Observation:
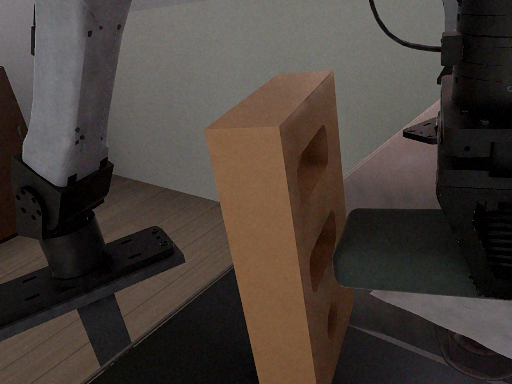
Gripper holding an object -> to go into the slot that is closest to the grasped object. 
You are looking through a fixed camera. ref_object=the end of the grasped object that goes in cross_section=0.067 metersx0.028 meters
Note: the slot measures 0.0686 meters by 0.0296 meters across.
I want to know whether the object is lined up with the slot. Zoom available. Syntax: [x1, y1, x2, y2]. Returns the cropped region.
[222, 94, 512, 384]
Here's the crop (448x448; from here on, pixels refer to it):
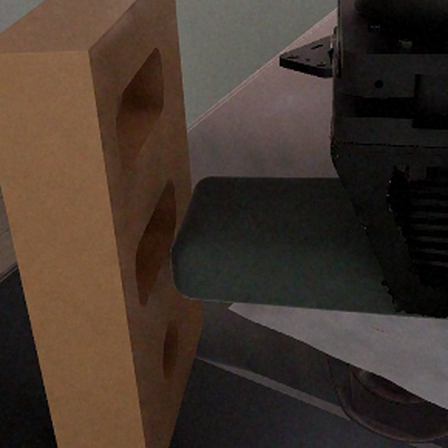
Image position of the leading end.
(183, 232)
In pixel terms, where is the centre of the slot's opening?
(157, 238)
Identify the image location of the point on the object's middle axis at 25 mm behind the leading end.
(242, 235)
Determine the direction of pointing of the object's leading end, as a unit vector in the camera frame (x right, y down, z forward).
[-0.92, 0.00, 0.40]
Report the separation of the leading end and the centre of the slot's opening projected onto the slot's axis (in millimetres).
9.9
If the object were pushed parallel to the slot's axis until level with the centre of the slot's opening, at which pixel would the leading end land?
(160, 231)
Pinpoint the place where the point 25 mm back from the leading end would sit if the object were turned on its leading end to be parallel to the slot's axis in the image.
(242, 236)
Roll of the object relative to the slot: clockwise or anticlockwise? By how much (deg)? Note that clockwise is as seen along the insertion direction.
1° clockwise
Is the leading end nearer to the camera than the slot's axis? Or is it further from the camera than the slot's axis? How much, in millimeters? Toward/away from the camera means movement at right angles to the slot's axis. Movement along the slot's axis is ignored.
Unclear from this view: probably between 3.0 mm further and 15.0 mm further. I'd look again from closer, or from another side.
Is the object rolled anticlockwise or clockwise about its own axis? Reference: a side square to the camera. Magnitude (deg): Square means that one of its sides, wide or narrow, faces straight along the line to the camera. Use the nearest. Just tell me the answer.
33° anticlockwise
